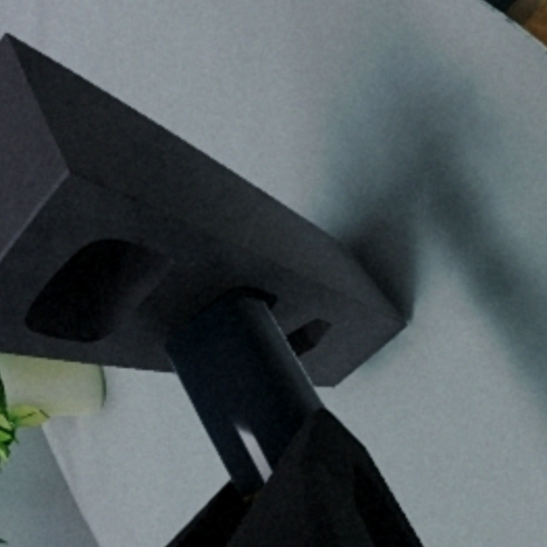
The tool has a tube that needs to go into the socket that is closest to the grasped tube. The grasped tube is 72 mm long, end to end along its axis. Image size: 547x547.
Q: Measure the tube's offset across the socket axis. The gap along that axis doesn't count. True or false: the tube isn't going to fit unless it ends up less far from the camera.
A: False
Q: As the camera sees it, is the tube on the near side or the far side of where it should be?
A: the near side
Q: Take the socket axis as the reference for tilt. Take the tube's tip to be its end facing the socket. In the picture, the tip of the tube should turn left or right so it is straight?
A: left
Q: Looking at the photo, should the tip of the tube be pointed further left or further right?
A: It should be pointed further left.
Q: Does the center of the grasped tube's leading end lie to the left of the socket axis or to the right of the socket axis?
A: left
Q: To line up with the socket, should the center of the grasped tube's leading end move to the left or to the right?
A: right
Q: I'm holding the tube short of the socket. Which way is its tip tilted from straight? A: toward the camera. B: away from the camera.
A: A
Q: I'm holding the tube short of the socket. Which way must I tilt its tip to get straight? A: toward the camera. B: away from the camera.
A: B
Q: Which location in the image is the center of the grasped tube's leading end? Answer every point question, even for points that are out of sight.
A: [212, 324]
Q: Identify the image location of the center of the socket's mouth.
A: [222, 324]
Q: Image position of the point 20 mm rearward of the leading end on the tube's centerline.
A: [256, 405]
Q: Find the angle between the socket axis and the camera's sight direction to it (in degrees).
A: 64°
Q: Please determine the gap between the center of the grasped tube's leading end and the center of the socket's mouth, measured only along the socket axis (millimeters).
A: 3.2 mm
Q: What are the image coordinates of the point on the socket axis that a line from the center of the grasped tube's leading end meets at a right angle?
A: [229, 335]
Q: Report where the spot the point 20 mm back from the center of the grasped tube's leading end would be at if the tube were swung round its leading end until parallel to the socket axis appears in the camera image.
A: [259, 399]
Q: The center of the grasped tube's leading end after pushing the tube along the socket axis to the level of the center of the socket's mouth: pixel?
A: [205, 313]
